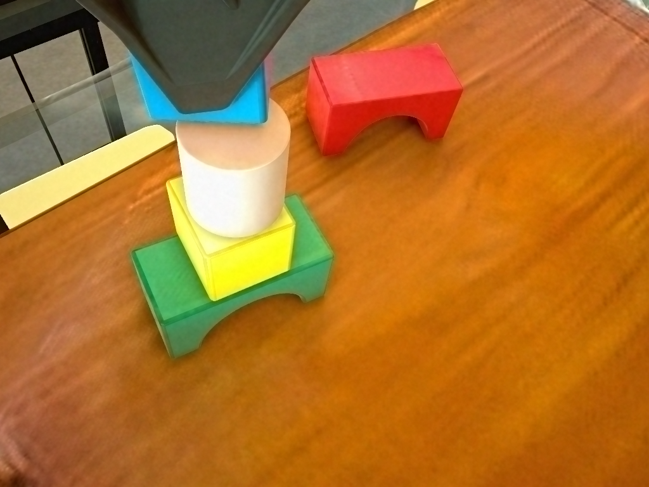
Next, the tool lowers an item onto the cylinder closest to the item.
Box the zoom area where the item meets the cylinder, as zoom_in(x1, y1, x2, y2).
zoom_in(70, 0, 300, 230)
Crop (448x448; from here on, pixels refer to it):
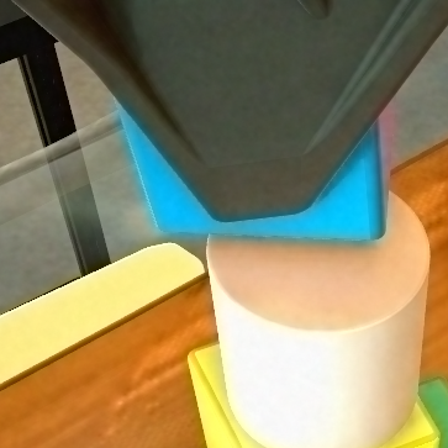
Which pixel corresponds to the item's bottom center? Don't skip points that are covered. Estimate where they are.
[281, 154]
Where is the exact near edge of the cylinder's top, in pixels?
[324, 333]
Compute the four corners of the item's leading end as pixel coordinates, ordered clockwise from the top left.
[186, 73], [397, 81], [385, 242], [152, 234]
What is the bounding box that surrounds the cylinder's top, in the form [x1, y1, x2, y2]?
[207, 168, 430, 332]
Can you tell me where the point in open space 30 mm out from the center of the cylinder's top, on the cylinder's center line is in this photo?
[314, 48]
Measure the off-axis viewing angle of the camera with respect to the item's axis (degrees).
46
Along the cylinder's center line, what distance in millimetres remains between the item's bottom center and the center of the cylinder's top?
3.4 mm
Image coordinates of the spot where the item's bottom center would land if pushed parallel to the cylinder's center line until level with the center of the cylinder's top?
[282, 173]
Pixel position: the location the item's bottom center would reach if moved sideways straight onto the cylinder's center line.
[319, 227]
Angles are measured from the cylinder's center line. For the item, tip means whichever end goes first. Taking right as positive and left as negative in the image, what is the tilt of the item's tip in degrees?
4°
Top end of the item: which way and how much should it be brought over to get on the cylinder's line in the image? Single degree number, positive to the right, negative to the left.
4°
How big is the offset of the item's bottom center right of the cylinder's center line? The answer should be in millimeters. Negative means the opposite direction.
-4.4
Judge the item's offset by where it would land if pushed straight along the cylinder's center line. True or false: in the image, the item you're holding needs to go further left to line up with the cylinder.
False
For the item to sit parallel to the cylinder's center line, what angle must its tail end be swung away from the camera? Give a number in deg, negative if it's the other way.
2
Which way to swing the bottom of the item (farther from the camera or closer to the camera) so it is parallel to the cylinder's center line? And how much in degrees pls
2° closer
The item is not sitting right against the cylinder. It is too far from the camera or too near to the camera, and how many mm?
Too far from the camera, by 13.2 mm.
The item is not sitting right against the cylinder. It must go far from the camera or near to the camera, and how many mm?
Near to the camera, by 13.2 mm.
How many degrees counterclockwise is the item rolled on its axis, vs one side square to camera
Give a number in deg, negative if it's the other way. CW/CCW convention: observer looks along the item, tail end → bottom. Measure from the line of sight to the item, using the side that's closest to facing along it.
-13
